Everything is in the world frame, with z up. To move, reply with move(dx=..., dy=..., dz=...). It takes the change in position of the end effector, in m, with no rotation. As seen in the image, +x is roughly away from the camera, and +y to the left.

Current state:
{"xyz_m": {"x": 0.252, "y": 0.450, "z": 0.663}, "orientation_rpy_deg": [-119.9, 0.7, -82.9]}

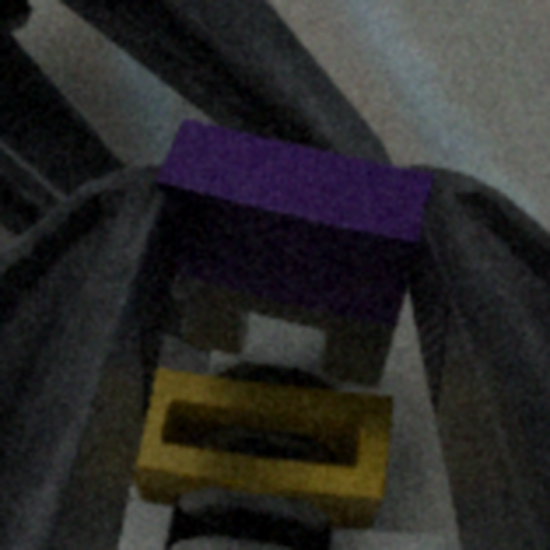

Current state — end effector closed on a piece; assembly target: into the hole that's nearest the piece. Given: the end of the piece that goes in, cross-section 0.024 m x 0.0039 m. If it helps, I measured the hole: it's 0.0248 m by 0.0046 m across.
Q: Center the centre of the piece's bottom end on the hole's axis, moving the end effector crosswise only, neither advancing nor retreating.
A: move(dx=-0.007, dy=0.002, dz=0.000)
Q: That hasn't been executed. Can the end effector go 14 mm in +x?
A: move(dx=0.014, dy=0.000, dz=0.000)
